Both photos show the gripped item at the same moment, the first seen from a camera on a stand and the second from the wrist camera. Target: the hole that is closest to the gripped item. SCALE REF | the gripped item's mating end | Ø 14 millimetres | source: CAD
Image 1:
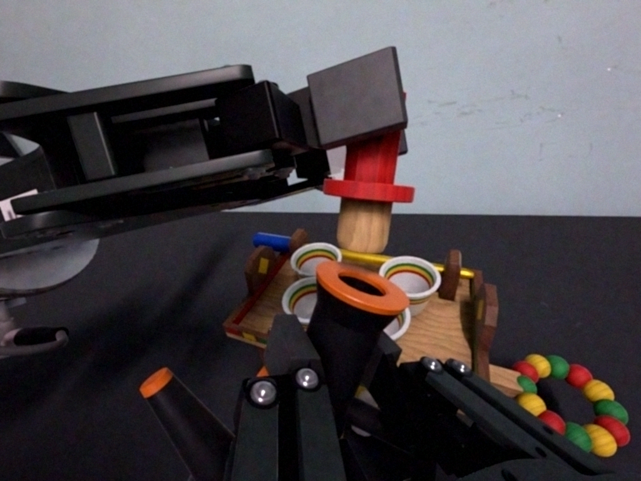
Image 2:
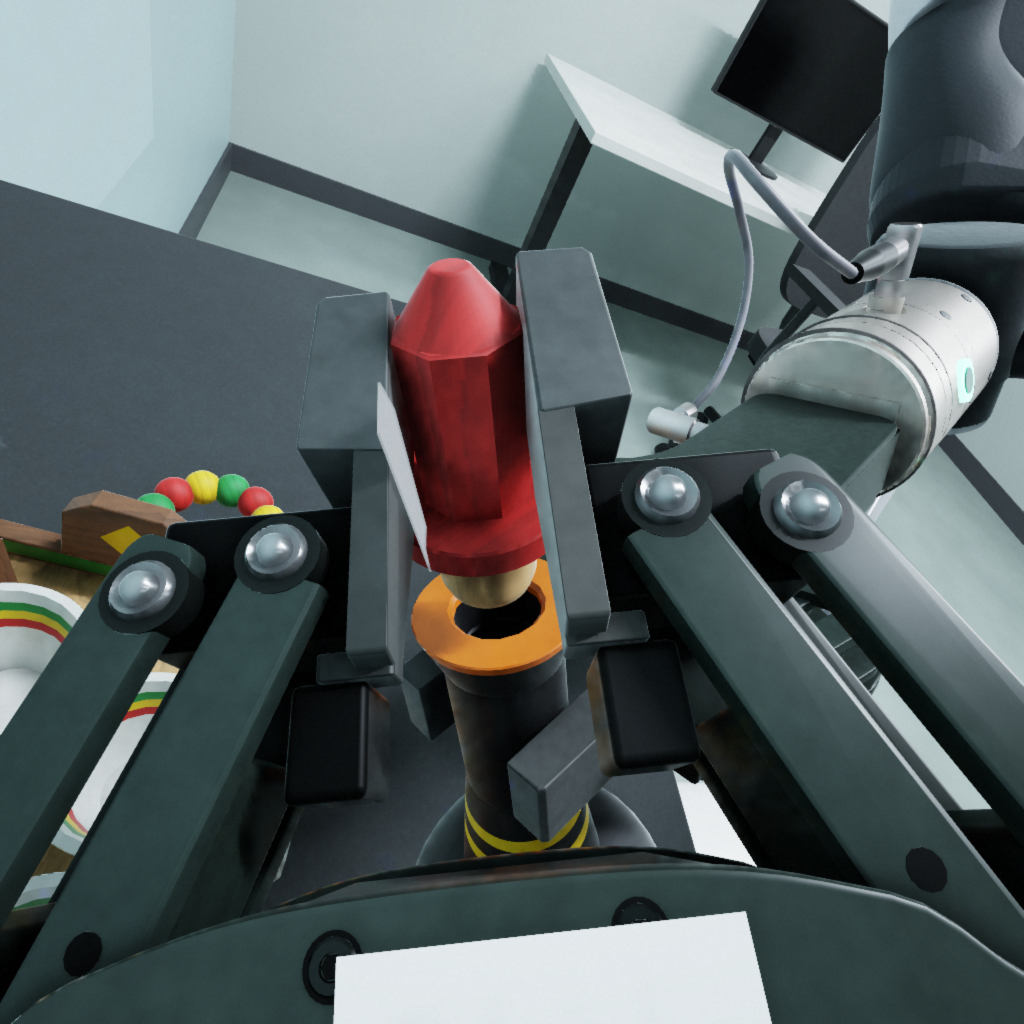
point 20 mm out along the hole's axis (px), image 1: (388, 215)
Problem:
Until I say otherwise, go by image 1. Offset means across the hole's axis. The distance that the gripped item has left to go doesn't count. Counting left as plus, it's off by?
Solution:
3.8 mm
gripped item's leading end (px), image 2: (489, 574)
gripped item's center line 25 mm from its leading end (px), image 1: (372, 155)
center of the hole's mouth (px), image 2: (496, 604)
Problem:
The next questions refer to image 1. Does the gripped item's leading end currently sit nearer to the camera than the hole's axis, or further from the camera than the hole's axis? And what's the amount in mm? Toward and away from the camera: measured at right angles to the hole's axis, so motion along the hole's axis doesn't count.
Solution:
further, 0.3 mm
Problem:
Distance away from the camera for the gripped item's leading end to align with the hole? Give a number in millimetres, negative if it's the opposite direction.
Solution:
-0.3
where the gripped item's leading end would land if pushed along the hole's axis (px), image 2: (496, 620)
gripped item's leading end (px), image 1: (360, 248)
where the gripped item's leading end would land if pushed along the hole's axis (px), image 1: (349, 276)
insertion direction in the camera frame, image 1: [-0.31, 0.92, 0.24]
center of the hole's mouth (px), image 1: (362, 281)
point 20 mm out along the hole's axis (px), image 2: (481, 497)
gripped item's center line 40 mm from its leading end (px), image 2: (456, 319)
